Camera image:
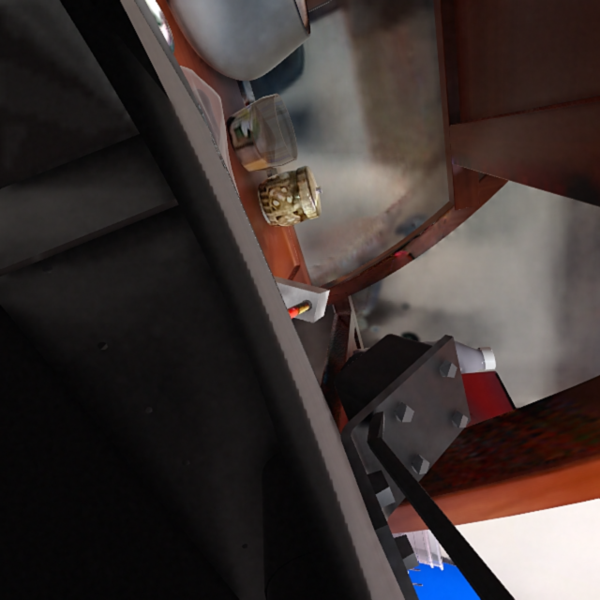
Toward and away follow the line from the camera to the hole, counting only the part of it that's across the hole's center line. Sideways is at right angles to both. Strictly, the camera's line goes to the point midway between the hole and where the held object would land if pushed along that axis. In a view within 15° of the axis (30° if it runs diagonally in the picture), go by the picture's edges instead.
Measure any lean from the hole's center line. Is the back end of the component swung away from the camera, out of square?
Yes

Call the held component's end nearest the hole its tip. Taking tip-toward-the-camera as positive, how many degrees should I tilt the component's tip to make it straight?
-9 degrees

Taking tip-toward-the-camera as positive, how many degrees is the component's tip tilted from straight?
9 degrees

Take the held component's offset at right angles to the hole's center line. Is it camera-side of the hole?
Yes.

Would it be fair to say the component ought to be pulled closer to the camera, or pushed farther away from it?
pushed
